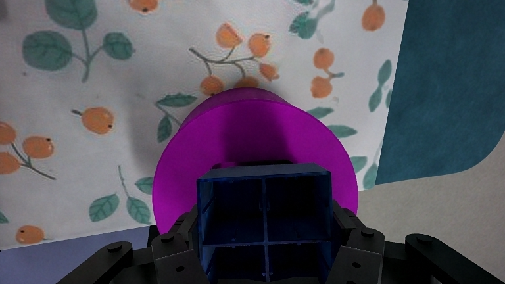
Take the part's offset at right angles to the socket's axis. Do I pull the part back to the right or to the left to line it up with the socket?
left
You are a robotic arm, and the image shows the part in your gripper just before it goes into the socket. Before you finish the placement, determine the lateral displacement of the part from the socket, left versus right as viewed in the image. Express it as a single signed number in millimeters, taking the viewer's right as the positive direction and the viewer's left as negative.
+6.5 mm
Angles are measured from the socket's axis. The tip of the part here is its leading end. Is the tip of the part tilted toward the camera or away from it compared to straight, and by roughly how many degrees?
Away from the camera, 8°
